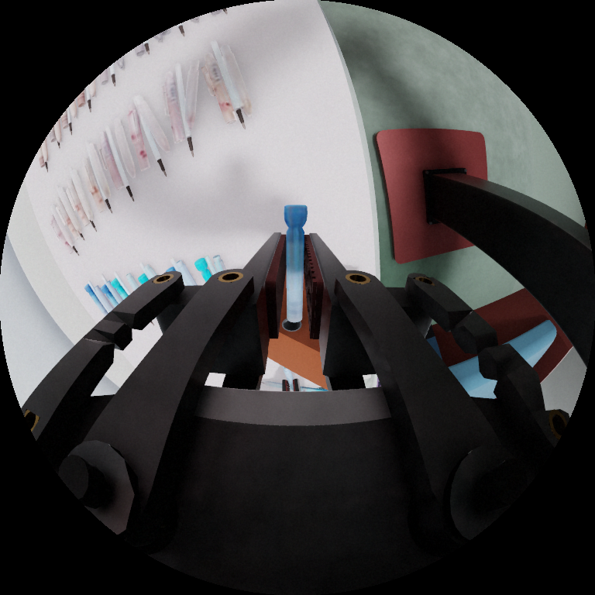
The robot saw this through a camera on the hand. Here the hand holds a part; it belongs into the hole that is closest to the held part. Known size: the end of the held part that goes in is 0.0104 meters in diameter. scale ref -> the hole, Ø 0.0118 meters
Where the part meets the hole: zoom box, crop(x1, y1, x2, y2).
crop(250, 250, 350, 350)
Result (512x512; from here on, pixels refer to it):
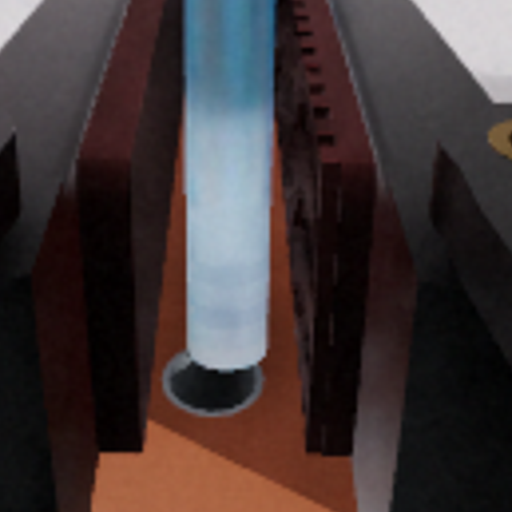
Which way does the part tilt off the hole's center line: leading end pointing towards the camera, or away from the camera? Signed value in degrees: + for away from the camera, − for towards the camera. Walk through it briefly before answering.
If it were straight, the part would be seen about 46° from end-on
It's seen about 58° from end-on
Its rear end leans 58 - 46 = 12° away from the camera, so its leading end points towards the camera
=> -12
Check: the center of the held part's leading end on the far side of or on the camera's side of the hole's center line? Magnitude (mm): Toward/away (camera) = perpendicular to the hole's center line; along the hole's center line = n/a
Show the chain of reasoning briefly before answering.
Leading end at [227, 349], hole at [212, 379]
Gap along the axis ≈ 2.2 mm
Pushed straight in, it lands at [227, 360]
Its miss has a component of 18.8 px away from the camera
Scale that way ≈ 5.19 px/mm
Offset = 18.8 / 5.19 = 3.6 mm
=> far side, 3.6 mm
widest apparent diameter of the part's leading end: 78 px
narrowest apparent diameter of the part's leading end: 41 px
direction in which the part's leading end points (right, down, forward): [-0.01, 0.90, 0.44]
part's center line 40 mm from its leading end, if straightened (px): [231, 90]
